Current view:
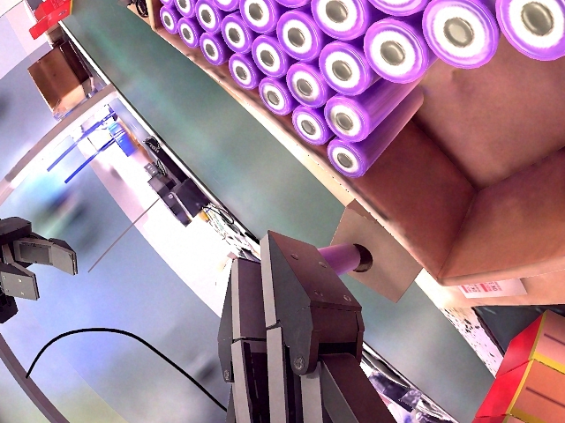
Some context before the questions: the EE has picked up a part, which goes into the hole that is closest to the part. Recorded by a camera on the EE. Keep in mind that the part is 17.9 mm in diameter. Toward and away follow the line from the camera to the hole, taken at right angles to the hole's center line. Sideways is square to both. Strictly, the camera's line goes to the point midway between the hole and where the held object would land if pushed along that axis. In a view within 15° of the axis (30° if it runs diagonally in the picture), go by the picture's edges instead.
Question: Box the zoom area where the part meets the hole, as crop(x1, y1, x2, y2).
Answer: crop(280, 210, 380, 310)
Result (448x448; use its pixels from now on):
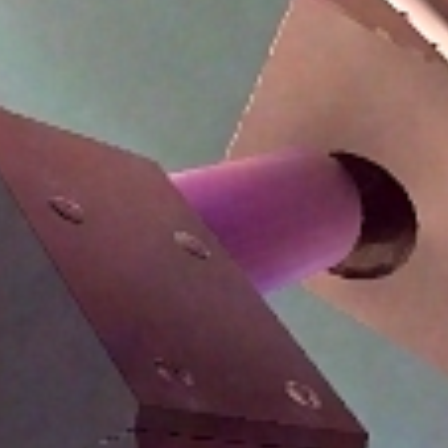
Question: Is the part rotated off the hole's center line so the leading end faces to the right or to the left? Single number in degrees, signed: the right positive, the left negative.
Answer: 16
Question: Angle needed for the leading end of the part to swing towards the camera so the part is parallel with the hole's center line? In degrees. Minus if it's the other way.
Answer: 14
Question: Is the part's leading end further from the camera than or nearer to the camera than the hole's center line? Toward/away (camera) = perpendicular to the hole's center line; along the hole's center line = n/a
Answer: Nearer
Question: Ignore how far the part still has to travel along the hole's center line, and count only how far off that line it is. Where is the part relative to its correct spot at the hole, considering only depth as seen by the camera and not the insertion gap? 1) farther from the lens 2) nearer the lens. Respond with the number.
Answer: 2
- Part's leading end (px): x=308, y=209
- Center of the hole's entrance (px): x=347, y=217
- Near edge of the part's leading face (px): x=346, y=164
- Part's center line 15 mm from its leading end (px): x=254, y=226
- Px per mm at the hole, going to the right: 6.8
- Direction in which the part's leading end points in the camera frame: [0.67, -0.01, 0.74]
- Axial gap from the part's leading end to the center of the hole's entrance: 5.4 mm
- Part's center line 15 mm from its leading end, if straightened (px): x=263, y=264
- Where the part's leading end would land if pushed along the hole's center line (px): x=322, y=190
